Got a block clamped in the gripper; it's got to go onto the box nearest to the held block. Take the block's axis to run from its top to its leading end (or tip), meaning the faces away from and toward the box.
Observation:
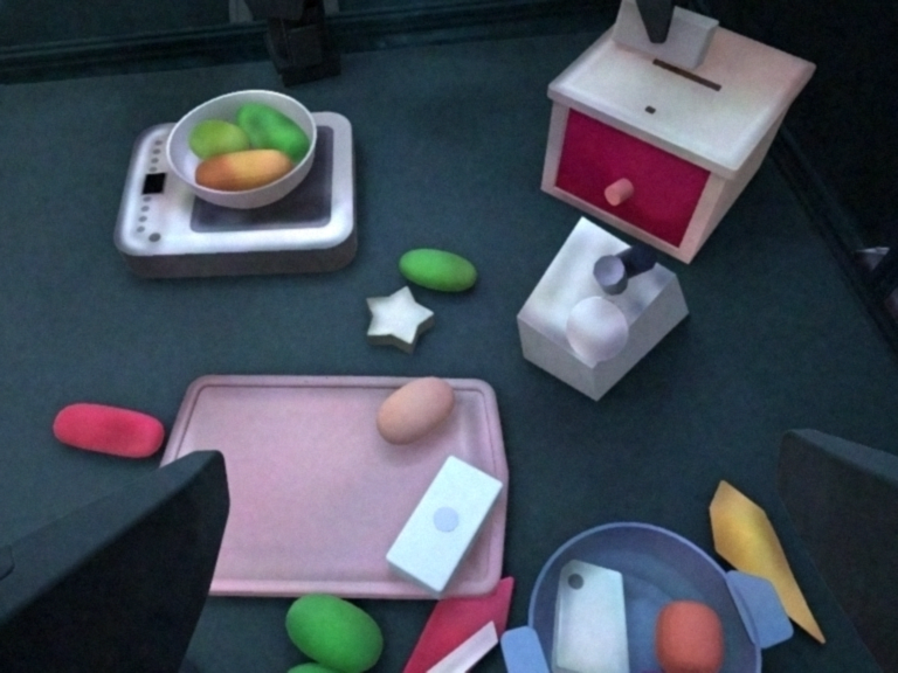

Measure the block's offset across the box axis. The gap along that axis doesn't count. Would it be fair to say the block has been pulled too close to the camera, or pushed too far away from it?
pushed

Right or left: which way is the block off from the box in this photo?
It's off to the left.

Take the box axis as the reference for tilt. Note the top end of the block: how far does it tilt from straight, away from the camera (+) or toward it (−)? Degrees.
14.9°

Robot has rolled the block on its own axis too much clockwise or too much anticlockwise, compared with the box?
anticlockwise

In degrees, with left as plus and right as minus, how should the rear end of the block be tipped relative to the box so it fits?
+3.2°

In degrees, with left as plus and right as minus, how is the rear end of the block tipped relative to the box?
-3.2°

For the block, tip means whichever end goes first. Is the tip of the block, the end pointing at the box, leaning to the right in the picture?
No
